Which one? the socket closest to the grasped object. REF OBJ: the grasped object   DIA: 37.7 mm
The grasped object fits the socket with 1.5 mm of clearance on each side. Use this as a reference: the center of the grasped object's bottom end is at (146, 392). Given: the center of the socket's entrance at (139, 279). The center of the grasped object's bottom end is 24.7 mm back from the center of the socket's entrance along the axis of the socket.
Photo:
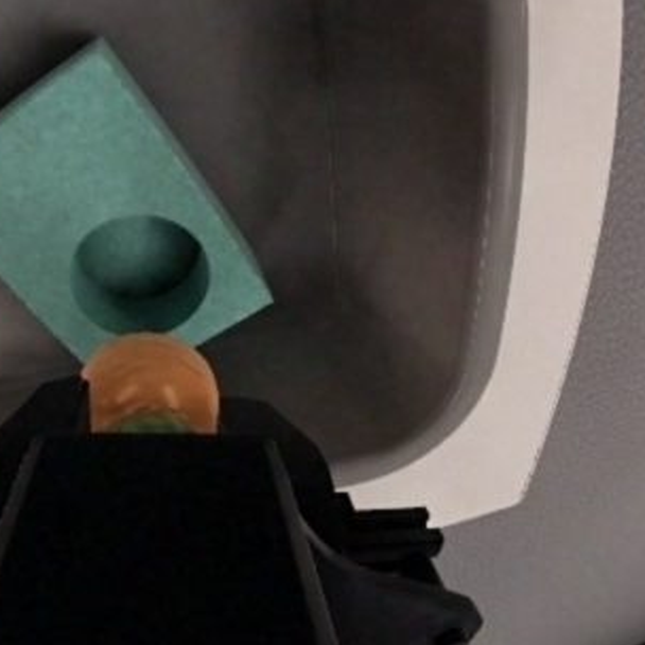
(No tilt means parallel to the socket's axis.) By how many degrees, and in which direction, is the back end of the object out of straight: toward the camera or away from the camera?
9°, toward the camera
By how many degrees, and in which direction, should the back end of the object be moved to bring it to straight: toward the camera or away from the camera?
9°, away from the camera
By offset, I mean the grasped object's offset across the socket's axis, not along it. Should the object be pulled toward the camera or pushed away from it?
pulled
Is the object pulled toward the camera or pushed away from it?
pushed
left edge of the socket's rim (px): (68, 284)
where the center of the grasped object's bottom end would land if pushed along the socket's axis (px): (142, 340)
